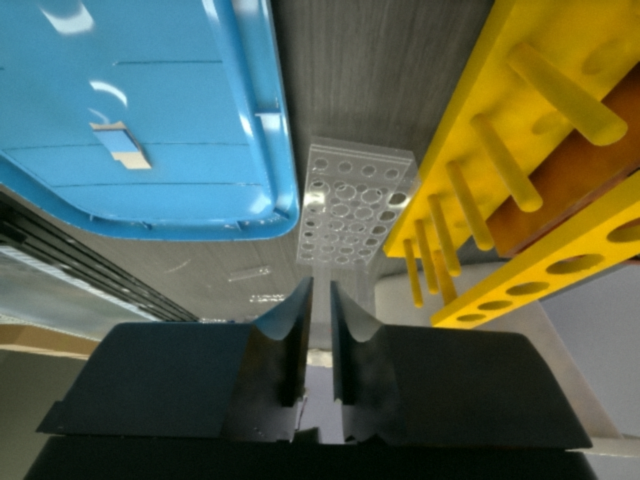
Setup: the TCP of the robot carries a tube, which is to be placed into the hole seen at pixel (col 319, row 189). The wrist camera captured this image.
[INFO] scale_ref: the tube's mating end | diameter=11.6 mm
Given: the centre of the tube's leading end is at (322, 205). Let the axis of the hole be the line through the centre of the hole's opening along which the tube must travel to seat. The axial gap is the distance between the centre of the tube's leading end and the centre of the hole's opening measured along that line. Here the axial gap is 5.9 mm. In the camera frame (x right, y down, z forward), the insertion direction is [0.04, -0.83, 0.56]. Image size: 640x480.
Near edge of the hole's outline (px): (319, 182)
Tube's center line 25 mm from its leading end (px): (322, 239)
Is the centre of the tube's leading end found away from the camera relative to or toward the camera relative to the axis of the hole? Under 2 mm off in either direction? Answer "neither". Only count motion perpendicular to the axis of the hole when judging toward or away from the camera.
Away
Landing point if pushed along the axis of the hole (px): (323, 199)
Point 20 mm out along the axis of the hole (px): (318, 211)
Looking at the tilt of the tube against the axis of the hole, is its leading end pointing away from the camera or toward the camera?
Toward
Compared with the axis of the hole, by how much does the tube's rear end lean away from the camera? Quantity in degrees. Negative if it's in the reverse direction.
15.5
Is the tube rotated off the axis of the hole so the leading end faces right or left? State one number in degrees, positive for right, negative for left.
-1.4
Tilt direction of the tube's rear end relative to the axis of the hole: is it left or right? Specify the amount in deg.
Right, 1.4 deg
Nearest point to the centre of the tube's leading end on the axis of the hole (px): (319, 195)
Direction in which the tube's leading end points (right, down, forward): [0.02, -0.95, 0.32]
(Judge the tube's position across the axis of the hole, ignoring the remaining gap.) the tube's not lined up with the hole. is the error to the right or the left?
to the right
